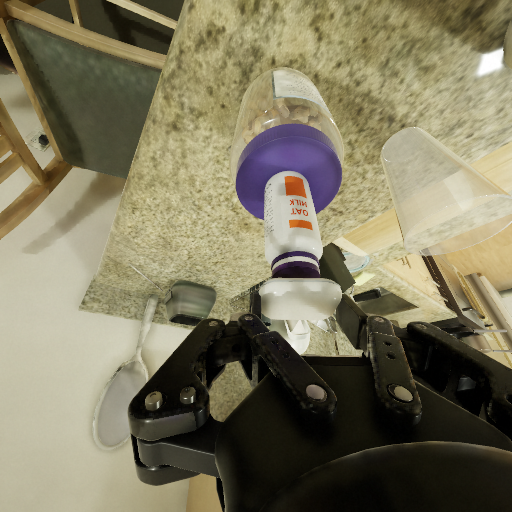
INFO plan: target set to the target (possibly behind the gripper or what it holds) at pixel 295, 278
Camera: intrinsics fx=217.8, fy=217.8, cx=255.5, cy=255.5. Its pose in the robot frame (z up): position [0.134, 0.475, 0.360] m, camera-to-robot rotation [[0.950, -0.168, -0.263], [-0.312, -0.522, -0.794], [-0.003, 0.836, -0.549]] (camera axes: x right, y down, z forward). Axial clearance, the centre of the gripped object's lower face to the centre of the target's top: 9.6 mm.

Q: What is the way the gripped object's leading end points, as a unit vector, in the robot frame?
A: [-0.02, -0.13, -0.99]
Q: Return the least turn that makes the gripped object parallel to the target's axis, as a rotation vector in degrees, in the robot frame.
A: [8, -1, 0]
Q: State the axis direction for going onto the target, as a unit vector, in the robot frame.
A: [0.00, 0.00, -1.00]
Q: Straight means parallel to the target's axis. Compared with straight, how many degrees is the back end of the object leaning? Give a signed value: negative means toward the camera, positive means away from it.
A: -8°
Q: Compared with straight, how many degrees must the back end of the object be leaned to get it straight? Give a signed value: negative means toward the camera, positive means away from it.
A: +8°
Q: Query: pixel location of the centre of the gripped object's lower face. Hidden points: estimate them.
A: [297, 289]
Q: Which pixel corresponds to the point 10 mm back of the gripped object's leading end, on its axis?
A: [298, 301]
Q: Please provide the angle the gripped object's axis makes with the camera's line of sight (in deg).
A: 58
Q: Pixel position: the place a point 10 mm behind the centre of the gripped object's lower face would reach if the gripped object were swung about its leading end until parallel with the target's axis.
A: [298, 301]
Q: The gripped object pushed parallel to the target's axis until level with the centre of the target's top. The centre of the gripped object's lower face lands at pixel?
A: [295, 278]
